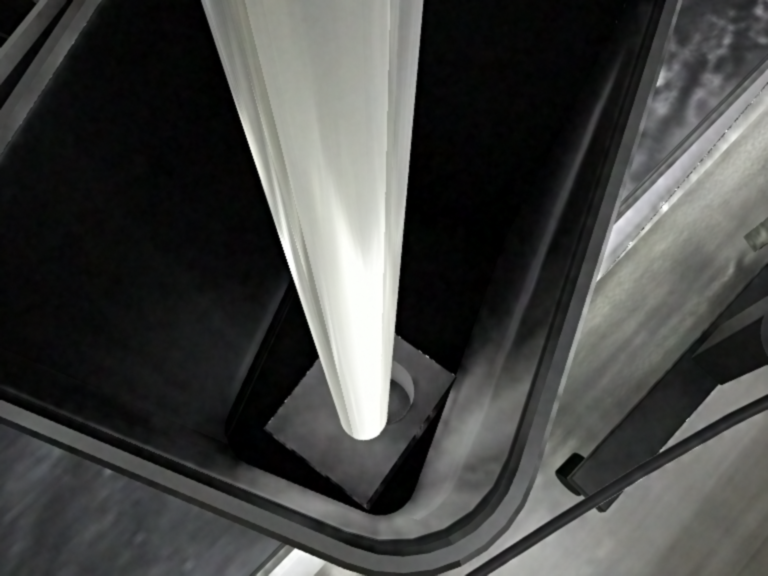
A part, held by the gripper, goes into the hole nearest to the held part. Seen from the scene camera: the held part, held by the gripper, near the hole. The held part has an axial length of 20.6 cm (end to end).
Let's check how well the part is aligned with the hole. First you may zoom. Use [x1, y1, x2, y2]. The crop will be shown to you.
[290, 300, 520, 530]
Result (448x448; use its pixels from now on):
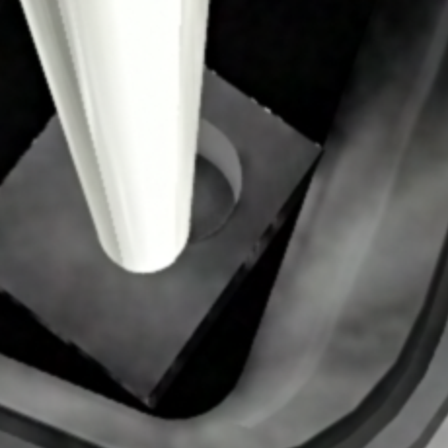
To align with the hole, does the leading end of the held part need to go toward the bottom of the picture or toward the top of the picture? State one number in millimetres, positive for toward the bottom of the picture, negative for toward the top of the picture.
-5
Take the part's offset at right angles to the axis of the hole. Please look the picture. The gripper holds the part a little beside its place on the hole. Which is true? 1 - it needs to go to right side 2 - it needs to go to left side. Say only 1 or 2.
1
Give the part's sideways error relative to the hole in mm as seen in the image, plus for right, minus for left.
-4 mm
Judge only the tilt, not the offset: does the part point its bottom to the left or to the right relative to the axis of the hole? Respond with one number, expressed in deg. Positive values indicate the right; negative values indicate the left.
-1
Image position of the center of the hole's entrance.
(178, 177)
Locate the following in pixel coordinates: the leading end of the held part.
(143, 225)
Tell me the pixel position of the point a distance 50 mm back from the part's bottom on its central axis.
(131, 117)
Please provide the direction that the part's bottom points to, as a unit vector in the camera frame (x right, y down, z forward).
[-0.01, 0.34, 0.94]
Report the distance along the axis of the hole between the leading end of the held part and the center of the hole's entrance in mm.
Hard to tell when looking along the axis: roughly 0 to 12 mm. A look from the side would settle it.
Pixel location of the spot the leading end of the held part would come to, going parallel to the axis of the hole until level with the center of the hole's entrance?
(143, 225)
